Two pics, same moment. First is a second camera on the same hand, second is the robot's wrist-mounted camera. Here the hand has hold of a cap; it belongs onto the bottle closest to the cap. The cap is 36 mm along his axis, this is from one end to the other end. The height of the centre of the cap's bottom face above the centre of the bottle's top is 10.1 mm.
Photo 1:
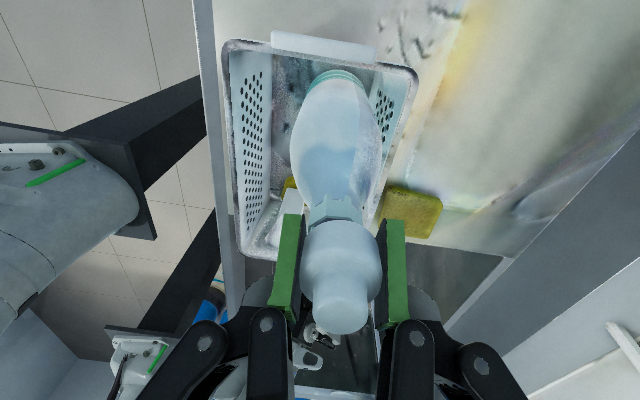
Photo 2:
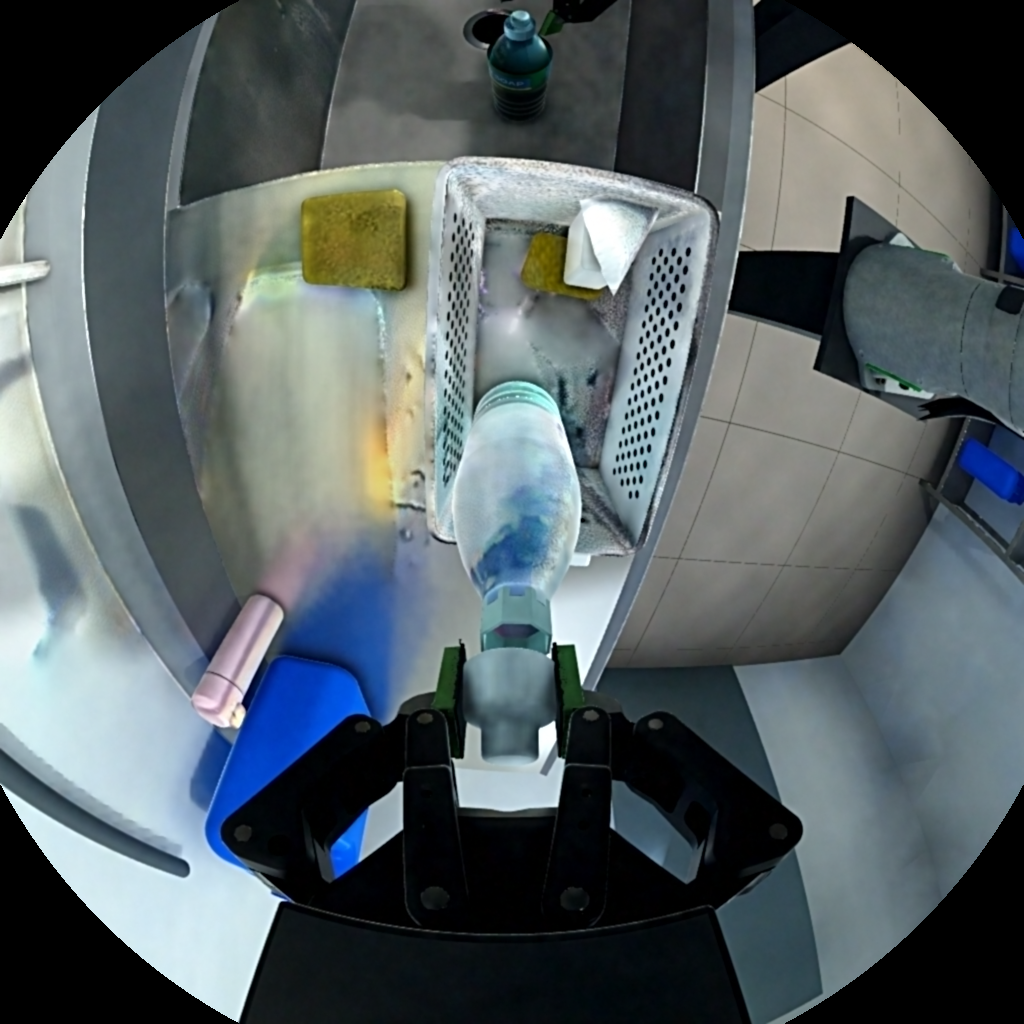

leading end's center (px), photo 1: (339, 250)
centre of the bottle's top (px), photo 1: (334, 237)
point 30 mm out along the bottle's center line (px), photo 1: (334, 290)
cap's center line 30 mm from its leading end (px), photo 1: (340, 303)
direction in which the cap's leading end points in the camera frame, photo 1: [0.06, -0.46, 0.88]
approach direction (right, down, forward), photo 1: [0.05, -0.59, 0.81]
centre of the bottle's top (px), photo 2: (515, 644)
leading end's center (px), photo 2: (509, 668)
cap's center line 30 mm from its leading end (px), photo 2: (510, 744)
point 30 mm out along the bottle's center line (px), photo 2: (515, 711)
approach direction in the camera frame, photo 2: [0.01, -0.54, 0.84]
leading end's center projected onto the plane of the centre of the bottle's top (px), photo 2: (510, 647)
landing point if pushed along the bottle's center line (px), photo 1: (339, 234)
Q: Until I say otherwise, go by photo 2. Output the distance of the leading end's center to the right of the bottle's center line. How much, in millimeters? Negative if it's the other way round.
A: -2.1
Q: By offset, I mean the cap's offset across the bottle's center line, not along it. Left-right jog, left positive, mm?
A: -2.1 mm
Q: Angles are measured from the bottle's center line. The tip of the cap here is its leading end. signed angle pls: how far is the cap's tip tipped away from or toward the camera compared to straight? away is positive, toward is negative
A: -8°
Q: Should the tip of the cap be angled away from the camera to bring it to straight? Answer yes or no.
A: yes
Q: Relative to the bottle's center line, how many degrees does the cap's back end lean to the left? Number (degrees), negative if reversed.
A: -1
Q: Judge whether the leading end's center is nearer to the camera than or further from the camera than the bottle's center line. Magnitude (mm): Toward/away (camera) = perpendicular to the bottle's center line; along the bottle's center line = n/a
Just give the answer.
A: further, 2.1 mm
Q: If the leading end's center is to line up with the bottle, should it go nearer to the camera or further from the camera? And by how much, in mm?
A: nearer, 2.1 mm
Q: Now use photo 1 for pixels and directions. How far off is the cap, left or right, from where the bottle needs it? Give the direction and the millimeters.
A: 2.3 mm right
